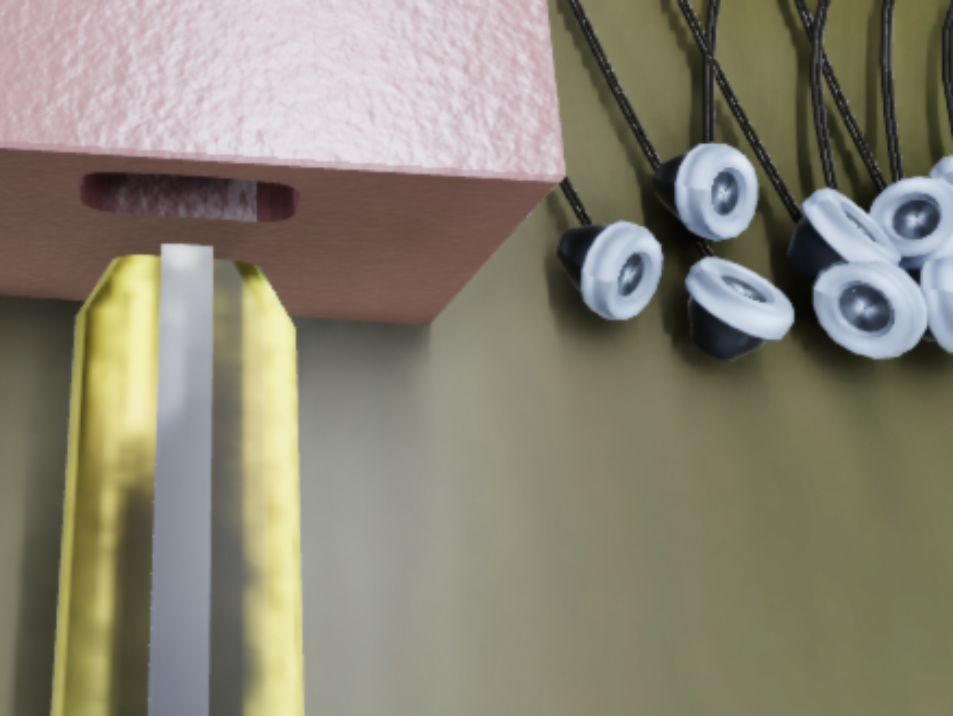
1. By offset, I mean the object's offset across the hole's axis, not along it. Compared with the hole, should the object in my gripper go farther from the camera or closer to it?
It should go farther from the camera.
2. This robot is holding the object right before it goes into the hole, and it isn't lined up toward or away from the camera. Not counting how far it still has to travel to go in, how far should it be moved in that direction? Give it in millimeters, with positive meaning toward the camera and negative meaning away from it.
-10.2 mm
